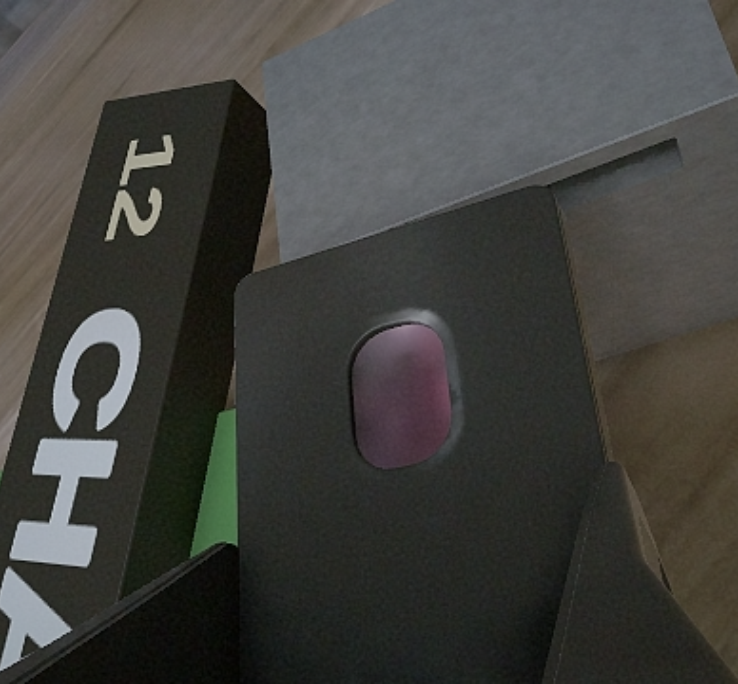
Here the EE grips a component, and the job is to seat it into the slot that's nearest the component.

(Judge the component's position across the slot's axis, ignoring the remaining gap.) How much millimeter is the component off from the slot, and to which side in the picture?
25.5 mm to the left
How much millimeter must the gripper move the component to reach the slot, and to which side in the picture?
25.5 mm to the right
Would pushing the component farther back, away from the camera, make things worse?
No
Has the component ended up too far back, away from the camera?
No
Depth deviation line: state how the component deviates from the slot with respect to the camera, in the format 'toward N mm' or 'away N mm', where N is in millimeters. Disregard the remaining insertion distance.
toward 16.8 mm
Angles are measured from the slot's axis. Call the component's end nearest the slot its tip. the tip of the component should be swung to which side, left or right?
left
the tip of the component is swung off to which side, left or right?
right
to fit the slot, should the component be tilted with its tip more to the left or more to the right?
left
